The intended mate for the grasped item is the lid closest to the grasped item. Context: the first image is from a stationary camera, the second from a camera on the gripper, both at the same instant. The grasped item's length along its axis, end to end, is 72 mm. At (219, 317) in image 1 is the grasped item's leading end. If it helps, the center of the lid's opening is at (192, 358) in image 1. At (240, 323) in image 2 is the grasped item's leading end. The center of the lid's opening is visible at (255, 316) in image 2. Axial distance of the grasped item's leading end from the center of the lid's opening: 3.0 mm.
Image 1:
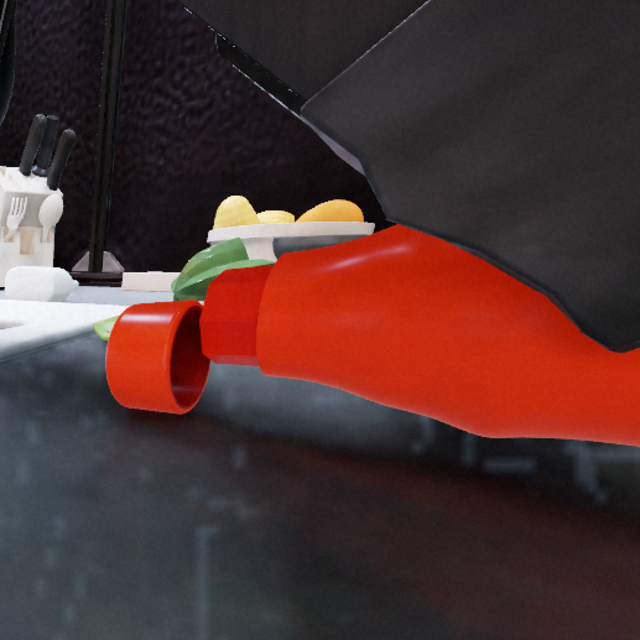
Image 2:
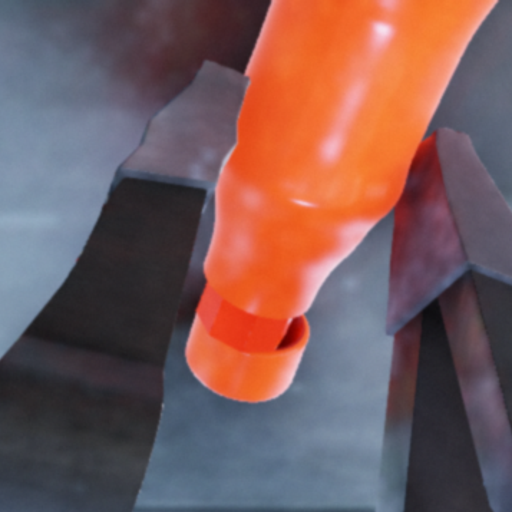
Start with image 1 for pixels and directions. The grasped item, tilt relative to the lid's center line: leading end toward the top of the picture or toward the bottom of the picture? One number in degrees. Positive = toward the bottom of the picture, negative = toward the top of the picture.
-1
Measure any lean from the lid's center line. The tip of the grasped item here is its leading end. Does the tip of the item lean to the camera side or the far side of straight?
It leans to the far side, by 4°.
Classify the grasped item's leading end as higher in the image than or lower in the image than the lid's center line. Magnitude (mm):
Higher, 7.0 mm
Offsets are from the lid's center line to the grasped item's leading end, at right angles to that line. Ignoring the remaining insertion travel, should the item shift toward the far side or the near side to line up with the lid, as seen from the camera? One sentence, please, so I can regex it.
It should shift toward the near side.
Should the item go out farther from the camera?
No
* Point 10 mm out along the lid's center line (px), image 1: (254, 360)
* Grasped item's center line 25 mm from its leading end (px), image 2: (291, 203)
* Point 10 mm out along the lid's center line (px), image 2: (270, 271)
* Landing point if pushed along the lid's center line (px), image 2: (236, 336)
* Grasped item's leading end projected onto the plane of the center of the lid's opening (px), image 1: (202, 318)
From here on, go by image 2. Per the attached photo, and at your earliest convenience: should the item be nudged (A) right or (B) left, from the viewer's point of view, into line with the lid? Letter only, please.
A
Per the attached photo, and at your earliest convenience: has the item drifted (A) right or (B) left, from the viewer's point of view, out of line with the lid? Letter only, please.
B
